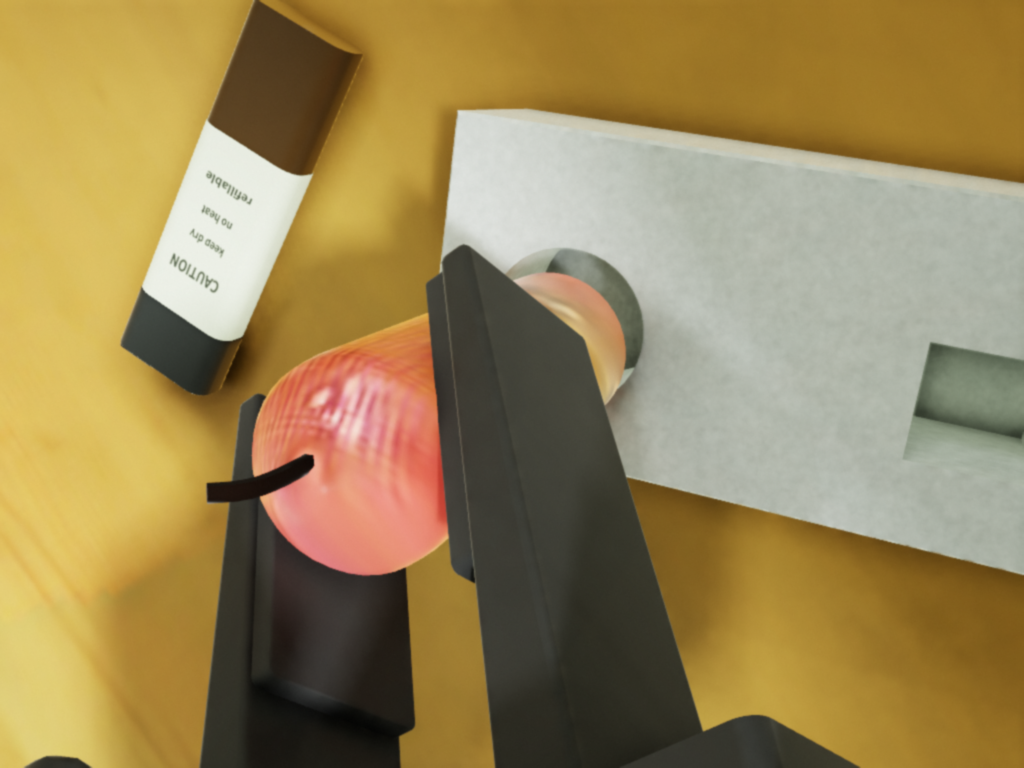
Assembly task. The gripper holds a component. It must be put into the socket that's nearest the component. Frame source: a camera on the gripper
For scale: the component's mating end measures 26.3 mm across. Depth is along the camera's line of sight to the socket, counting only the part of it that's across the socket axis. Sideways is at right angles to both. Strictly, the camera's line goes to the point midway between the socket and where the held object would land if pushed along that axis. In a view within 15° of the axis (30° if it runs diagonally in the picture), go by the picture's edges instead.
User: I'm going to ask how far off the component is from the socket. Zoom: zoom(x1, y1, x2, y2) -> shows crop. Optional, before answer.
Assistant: zoom(170, 50, 700, 580)
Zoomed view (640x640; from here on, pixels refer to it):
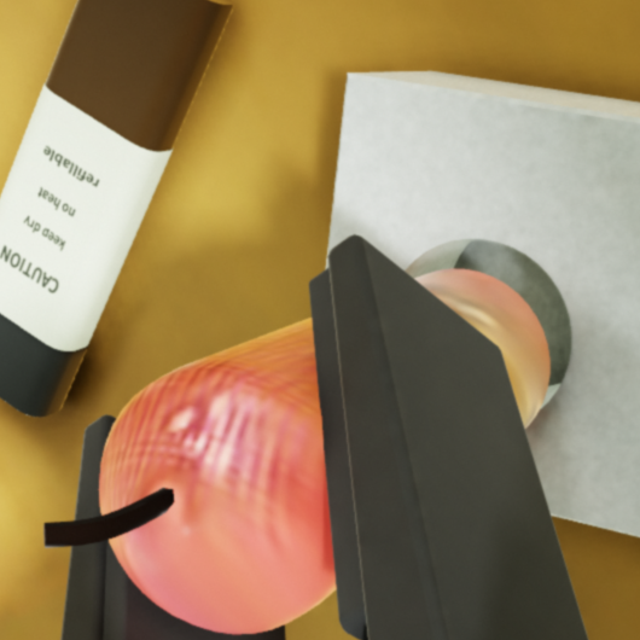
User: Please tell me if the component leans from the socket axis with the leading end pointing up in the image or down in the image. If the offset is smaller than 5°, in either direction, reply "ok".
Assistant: ok
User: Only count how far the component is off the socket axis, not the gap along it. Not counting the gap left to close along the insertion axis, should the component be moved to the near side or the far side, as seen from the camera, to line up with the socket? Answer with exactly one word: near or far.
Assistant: near
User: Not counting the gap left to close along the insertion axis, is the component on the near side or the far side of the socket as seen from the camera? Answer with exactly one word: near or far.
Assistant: far
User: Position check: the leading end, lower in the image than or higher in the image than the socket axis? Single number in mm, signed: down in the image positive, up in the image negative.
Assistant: 1.9
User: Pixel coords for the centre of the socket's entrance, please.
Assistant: [476, 335]
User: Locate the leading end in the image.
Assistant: [461, 360]
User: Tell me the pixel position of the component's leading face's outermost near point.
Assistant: [537, 314]
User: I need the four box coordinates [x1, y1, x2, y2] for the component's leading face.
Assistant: [375, 267, 552, 451]
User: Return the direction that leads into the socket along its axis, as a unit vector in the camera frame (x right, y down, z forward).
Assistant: [0.35, -0.23, 0.91]
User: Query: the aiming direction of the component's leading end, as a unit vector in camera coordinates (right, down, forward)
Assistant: [0.36, -0.21, 0.91]
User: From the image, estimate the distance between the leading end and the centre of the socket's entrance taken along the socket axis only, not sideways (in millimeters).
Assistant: 0.4
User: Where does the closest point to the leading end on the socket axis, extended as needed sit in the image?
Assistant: [475, 336]
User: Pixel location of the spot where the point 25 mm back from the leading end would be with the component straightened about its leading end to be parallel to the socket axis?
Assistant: [397, 401]
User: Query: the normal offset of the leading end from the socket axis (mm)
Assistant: 4.1
